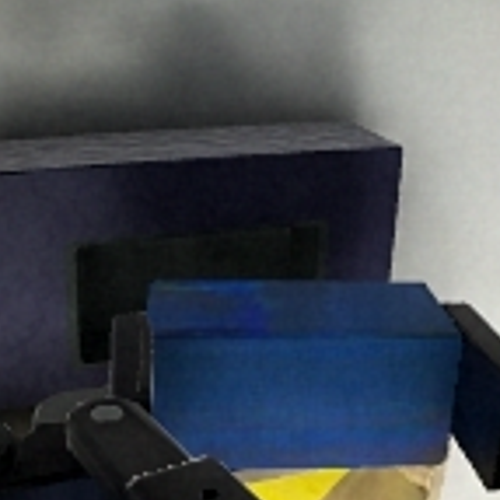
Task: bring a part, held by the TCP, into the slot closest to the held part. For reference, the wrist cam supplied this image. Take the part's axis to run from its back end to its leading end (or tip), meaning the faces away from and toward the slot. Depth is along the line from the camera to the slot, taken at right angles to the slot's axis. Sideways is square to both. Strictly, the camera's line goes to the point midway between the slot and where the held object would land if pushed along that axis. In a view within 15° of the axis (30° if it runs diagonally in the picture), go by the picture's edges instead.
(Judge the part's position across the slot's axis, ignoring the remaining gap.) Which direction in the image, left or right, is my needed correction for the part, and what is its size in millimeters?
Left, 7.4 mm
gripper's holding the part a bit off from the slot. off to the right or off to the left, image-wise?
to the right
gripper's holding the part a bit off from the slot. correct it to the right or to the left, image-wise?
to the left
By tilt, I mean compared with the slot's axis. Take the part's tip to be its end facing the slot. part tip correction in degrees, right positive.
-12
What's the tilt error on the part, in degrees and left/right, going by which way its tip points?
12° right
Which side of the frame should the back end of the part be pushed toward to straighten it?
Right
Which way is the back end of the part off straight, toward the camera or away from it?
Toward the camera, by 13°.
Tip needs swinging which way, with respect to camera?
Toward the camera.
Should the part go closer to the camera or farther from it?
Closer
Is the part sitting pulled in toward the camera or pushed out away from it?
Pushed out away from the camera, 7.8 mm.
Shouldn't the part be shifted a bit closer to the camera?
Yes
